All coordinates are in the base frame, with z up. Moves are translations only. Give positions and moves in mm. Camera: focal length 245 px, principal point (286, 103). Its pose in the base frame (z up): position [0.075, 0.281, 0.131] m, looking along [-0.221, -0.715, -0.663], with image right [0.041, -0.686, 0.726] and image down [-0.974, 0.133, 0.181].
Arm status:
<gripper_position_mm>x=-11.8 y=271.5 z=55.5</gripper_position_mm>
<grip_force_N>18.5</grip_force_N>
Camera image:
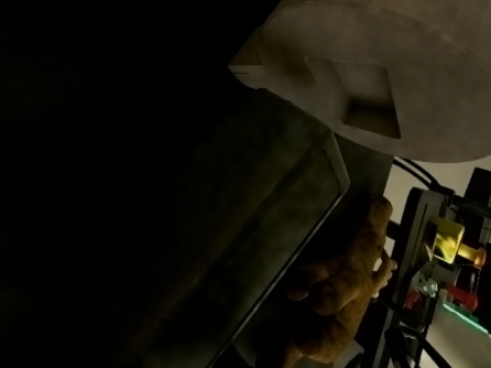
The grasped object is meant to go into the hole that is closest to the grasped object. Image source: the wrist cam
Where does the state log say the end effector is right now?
x=-11.8 y=271.5 z=55.5
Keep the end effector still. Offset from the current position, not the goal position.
x=0.0 y=0.0 z=0.0
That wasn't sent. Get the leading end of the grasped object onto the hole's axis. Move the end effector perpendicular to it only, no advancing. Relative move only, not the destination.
x=-4.9 y=-5.2 z=5.8
